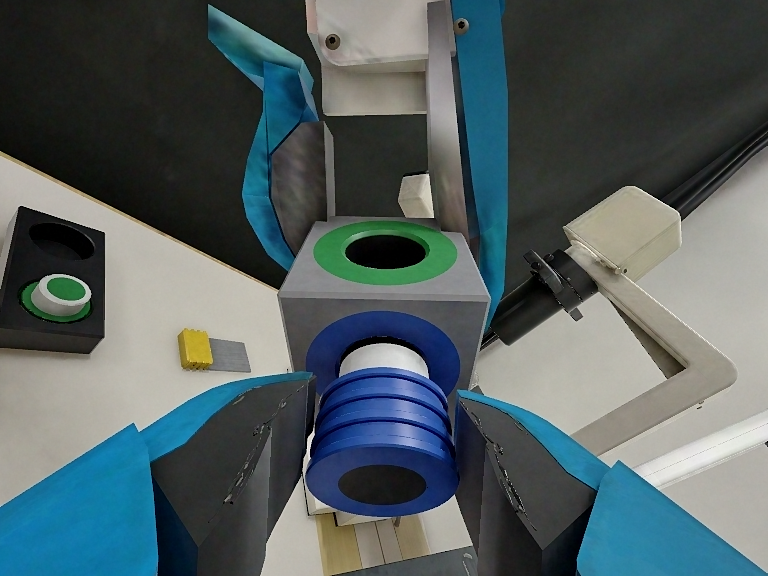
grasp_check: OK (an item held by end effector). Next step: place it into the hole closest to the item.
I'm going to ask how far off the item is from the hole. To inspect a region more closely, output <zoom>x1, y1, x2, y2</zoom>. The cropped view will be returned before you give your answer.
<zoom>250, 260, 510, 520</zoom>
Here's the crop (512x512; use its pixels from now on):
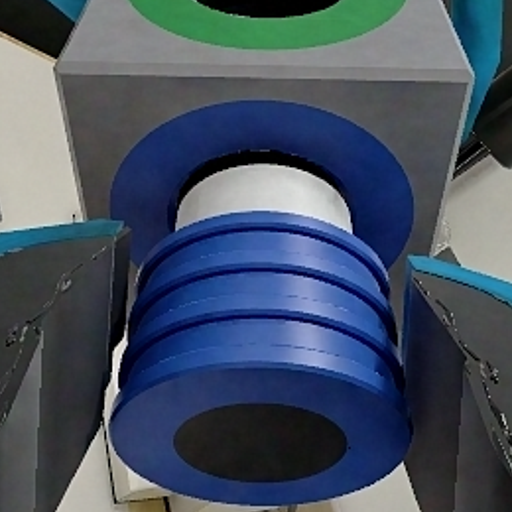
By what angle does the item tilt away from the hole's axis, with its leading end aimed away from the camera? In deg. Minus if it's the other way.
-3
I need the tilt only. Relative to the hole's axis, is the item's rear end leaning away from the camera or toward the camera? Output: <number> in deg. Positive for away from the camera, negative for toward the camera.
3
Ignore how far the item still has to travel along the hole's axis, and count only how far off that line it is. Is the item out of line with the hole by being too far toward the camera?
Yes
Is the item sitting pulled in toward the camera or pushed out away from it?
Pulled in toward the camera, 3 mm.
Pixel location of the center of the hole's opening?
[261, 220]
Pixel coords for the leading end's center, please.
[263, 221]
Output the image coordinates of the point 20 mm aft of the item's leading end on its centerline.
[262, 319]
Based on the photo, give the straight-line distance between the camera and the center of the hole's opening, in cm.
12.9 cm
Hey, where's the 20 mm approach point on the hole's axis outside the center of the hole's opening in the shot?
[258, 311]
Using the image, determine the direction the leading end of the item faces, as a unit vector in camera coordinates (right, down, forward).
[0.01, -0.59, 0.81]
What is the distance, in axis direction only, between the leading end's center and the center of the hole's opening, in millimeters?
3 mm
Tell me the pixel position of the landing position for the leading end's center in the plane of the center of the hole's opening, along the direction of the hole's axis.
[263, 211]
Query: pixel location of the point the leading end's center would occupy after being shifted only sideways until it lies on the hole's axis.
[260, 231]
